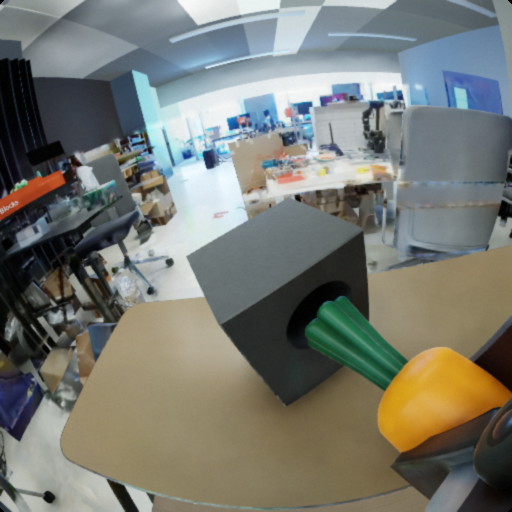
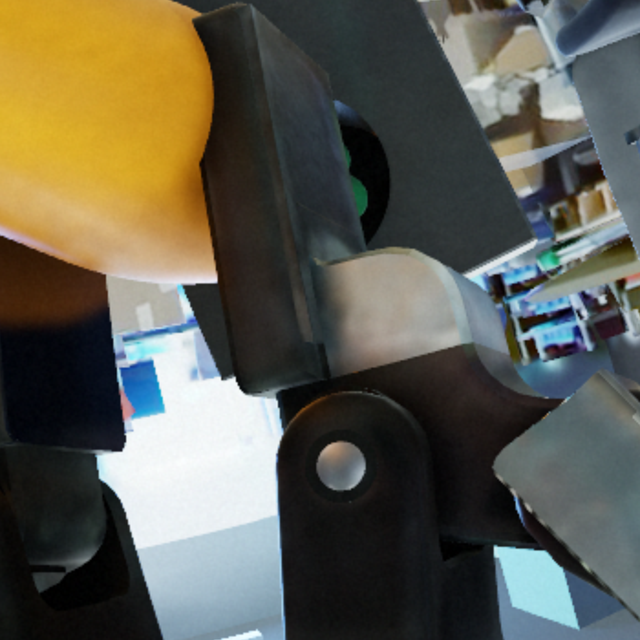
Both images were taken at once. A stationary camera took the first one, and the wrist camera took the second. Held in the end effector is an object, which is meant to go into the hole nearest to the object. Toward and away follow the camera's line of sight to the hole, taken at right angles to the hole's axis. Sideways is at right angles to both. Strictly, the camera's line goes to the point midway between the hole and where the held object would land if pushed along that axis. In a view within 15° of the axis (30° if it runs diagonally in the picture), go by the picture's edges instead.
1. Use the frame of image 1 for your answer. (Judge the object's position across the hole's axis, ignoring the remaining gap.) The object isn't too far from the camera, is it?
No, it isn't.
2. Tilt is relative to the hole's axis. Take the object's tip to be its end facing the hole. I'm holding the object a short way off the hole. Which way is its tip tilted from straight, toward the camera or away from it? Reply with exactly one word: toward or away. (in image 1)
toward
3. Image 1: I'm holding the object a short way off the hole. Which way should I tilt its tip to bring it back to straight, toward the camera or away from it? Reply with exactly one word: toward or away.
away
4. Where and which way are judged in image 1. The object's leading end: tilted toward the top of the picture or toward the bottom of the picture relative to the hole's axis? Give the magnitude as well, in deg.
Down, 4 degrees
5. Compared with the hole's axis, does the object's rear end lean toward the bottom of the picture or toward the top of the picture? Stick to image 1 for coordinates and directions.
Up
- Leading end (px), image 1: (323, 319)
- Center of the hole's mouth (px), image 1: (322, 317)
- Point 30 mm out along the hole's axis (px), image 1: (381, 373)
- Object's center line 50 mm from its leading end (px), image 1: (444, 413)
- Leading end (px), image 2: (306, 197)
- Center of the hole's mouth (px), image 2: (295, 184)
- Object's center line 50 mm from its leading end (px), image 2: (167, 148)
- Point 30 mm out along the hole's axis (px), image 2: (250, 163)
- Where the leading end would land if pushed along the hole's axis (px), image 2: (310, 199)
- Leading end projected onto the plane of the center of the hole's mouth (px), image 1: (318, 313)
